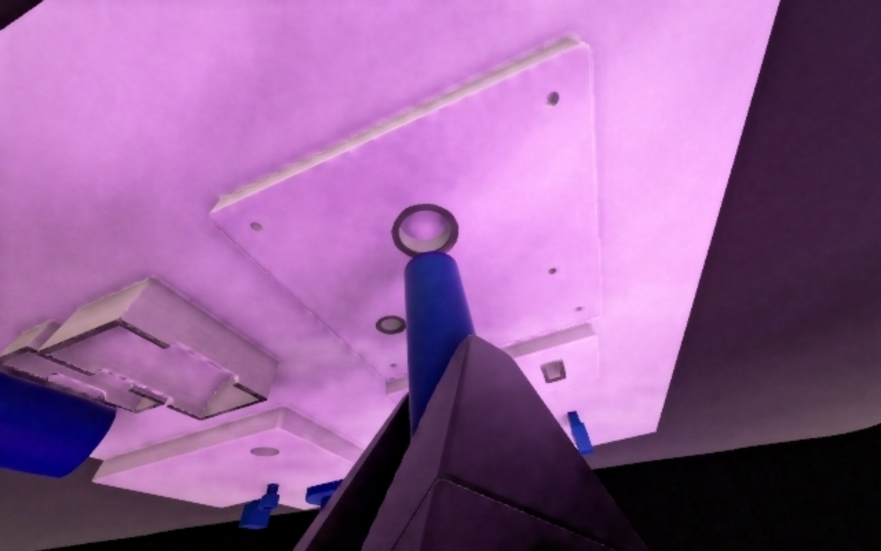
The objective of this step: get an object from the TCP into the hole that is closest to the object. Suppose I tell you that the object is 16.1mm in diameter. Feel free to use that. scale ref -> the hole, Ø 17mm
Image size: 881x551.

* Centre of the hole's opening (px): [425, 233]
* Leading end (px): [431, 272]
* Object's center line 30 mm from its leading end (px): [444, 357]
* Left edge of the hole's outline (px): [398, 236]
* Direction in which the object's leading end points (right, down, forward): [-0.12, -0.62, 0.77]
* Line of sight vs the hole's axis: 36 degrees
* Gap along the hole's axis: 1.71 cm
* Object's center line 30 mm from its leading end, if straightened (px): [441, 364]
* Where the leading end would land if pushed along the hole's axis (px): [427, 237]
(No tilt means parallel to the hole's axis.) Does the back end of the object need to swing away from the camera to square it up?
Yes
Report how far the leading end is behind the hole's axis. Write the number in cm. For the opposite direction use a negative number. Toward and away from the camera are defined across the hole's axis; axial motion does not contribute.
+0.19
